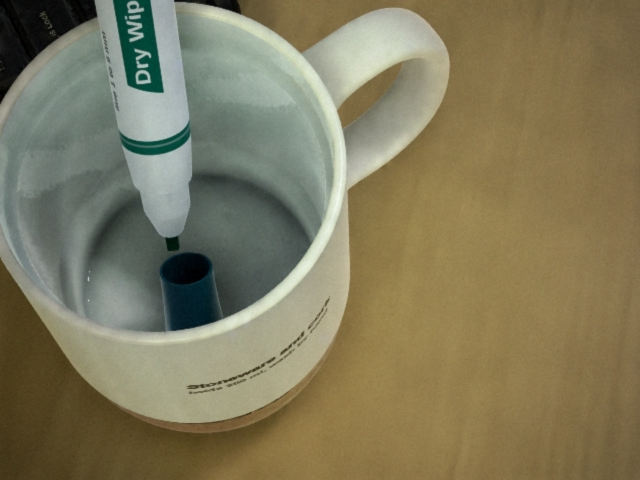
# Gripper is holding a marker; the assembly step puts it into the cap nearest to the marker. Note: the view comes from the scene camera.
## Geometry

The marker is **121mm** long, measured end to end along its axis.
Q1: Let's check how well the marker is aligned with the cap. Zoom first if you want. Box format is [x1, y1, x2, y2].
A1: [60, 190, 250, 380]
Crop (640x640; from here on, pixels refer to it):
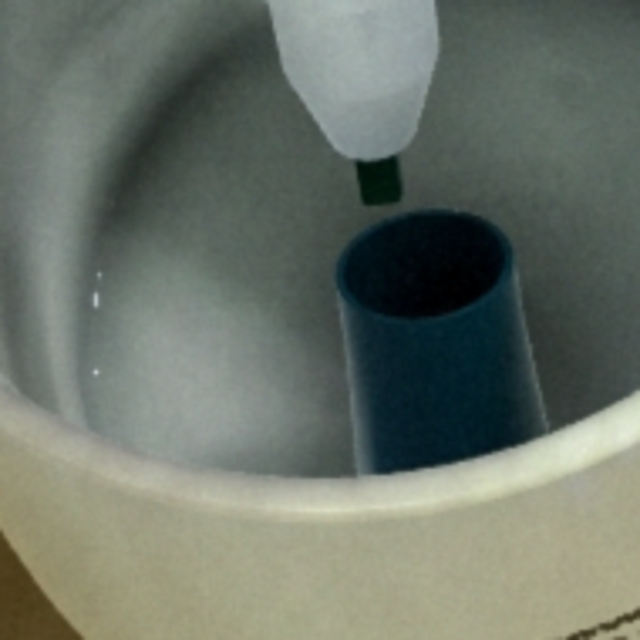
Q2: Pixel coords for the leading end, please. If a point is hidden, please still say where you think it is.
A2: (385,203)
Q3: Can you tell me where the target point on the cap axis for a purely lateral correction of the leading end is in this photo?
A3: (405,146)
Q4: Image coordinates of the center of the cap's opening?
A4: (424,265)
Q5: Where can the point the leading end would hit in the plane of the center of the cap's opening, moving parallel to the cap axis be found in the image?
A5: (404,323)
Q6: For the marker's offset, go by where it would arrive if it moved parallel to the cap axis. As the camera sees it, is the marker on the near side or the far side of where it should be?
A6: the near side
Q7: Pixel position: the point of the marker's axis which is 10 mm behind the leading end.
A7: (369,102)
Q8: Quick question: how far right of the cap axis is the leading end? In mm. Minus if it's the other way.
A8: -2
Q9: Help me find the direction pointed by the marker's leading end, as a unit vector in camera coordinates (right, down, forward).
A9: [0.07, 0.78, 0.62]
